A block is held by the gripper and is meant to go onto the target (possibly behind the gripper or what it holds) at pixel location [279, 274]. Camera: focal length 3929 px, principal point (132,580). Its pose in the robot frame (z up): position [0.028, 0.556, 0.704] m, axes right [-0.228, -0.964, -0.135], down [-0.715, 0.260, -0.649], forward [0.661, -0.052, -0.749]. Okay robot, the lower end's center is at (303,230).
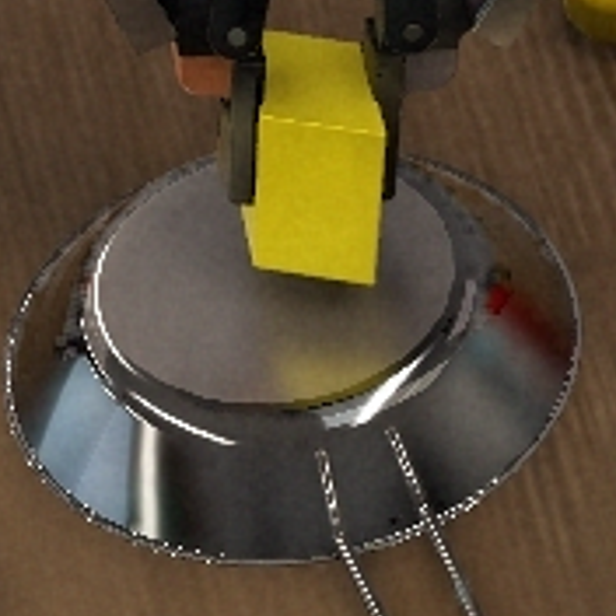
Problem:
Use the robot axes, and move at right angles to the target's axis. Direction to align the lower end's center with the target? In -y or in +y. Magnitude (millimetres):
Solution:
+y, 7 mm
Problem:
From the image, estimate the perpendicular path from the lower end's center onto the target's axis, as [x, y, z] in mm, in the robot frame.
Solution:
[-1.4, 7.3, 0.0]
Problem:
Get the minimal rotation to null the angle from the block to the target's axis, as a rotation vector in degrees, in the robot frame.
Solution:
[-11, -9, 0]
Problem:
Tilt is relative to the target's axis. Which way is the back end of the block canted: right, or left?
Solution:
It's canted right.
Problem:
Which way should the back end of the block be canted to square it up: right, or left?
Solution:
It should be canted left.
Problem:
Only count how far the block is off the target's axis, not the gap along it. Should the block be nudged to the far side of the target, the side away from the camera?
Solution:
No
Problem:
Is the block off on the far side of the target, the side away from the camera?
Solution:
Yes
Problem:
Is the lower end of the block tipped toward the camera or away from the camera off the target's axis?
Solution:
toward
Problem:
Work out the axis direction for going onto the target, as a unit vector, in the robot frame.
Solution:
[0.00, 0.00, -1.00]
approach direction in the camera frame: [0.13, 0.65, 0.75]
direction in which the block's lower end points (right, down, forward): [-0.03, 0.79, 0.62]
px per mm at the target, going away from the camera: 3.0
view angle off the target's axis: 46 degrees
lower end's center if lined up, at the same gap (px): (274,242)
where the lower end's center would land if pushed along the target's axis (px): (307,262)
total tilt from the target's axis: 14 degrees
